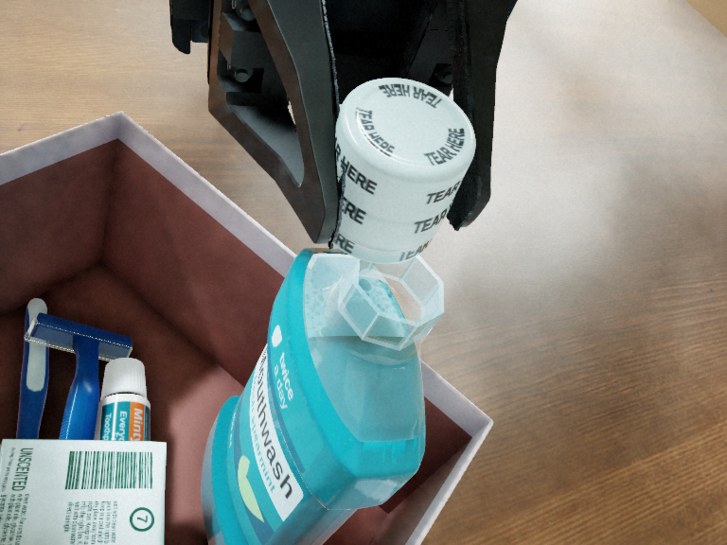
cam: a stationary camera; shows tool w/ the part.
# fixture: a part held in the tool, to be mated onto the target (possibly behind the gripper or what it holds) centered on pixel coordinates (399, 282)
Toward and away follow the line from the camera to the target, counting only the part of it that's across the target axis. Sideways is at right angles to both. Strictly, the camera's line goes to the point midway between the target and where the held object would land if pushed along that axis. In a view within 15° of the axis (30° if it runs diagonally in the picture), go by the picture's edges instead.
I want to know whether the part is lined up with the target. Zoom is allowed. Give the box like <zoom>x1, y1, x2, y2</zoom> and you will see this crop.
<zoom>200, 110, 580, 490</zoom>
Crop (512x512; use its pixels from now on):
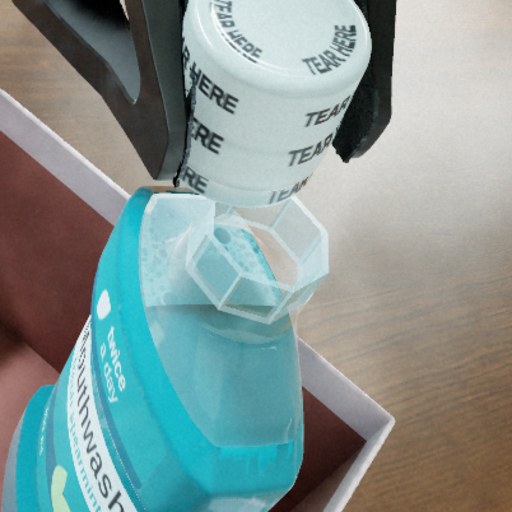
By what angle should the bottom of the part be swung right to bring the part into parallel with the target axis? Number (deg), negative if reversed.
-5
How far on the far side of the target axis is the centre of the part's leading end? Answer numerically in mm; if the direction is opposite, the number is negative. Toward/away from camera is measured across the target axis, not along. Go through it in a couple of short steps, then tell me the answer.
Bottom at [235, 142], target at [268, 232]
Gap along the axis ≈ 6.3 mm
Pushed straight on, it lands at [223, 164]
Its miss has a component of 34.5 px to the far side
Scale that way ≈ 3.5 px/mm
Offset = 34.5 / 3.5 = 9.9 mm
Final answer: +9.9
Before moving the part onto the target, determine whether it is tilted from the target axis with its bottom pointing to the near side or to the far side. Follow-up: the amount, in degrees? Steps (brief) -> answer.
If it were straight, the part would be seen about 51° from end-on
It's seen about 41° from end-on
Its tail end leans 51 - 41 = 10° to the near side, so its bottom points to the far side
Final answer: far side, 10°
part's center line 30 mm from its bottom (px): [279, 29]
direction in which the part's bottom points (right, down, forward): [-0.23, 0.54, 0.81]
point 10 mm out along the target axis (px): [291, 199]
